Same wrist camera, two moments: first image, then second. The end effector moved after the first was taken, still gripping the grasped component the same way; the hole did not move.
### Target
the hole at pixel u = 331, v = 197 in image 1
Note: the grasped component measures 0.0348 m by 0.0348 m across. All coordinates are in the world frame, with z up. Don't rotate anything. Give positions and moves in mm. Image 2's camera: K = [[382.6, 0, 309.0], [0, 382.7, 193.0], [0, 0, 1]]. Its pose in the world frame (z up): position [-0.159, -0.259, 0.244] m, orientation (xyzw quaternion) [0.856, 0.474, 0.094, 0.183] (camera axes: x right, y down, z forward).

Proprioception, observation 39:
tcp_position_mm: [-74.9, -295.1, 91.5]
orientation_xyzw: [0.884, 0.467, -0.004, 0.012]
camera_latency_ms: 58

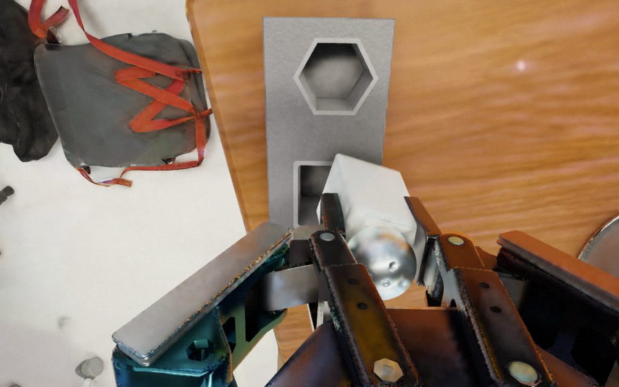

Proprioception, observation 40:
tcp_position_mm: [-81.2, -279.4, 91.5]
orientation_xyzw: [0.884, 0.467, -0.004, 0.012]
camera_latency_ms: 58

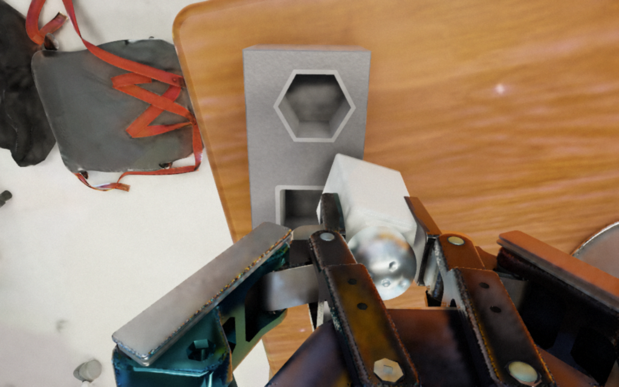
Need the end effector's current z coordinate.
91.5
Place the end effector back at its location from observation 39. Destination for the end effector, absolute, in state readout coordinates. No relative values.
[-74.9, -295.1, 91.5]
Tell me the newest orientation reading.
[0.884, 0.467, -0.004, 0.012]
